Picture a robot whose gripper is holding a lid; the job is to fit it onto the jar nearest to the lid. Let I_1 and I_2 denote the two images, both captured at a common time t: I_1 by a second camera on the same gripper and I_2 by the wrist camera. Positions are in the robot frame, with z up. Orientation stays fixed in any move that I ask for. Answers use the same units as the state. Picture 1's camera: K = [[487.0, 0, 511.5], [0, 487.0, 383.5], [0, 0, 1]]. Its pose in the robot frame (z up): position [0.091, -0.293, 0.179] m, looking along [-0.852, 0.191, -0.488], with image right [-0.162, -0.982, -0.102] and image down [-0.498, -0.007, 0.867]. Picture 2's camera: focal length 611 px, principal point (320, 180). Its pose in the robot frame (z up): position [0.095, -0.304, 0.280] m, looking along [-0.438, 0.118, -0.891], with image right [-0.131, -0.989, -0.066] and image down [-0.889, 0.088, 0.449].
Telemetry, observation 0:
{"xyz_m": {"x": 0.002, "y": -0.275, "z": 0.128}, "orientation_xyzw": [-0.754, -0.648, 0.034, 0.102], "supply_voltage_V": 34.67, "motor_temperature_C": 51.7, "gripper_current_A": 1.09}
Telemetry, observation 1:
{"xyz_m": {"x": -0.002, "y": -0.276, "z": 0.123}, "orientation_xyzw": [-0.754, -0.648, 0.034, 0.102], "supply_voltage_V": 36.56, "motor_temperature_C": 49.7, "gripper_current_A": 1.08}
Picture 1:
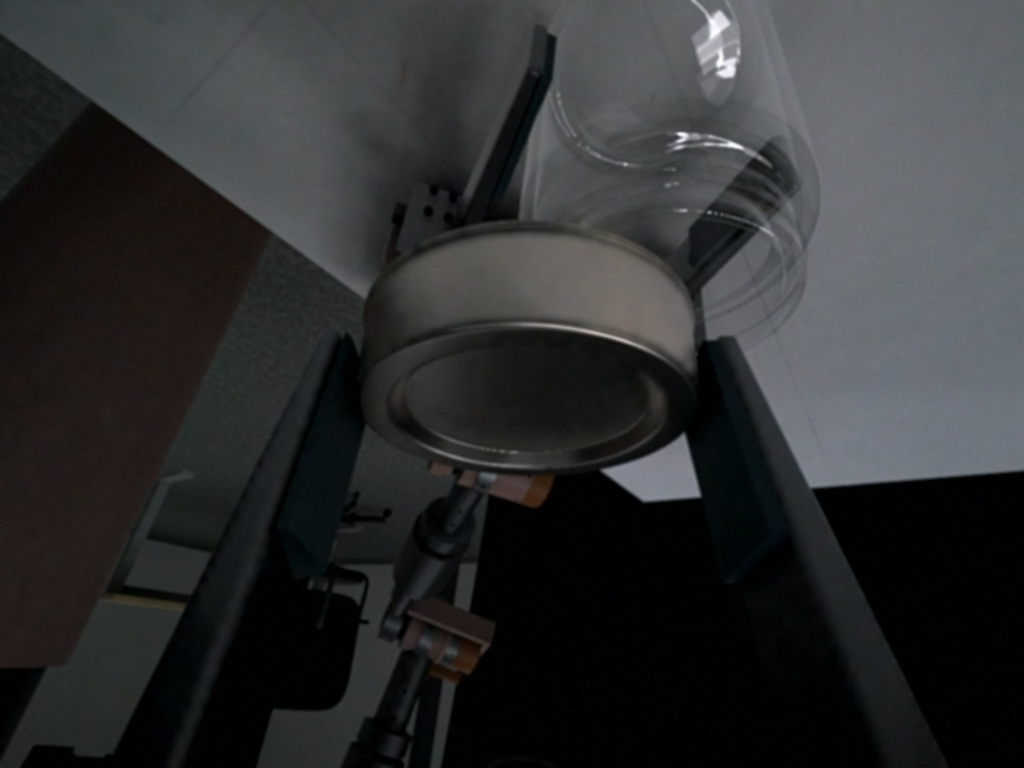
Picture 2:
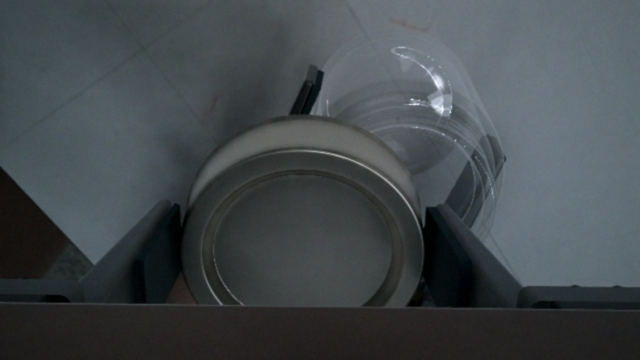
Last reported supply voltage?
36.56 V
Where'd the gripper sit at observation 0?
{"x": 0.002, "y": -0.275, "z": 0.128}
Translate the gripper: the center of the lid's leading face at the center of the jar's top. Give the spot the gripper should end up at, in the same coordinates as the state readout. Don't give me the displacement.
{"x": -0.007, "y": -0.307, "z": 0.110}
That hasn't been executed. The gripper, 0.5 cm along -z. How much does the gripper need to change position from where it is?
{"x": 0.000, "y": 0.000, "z": -0.005}
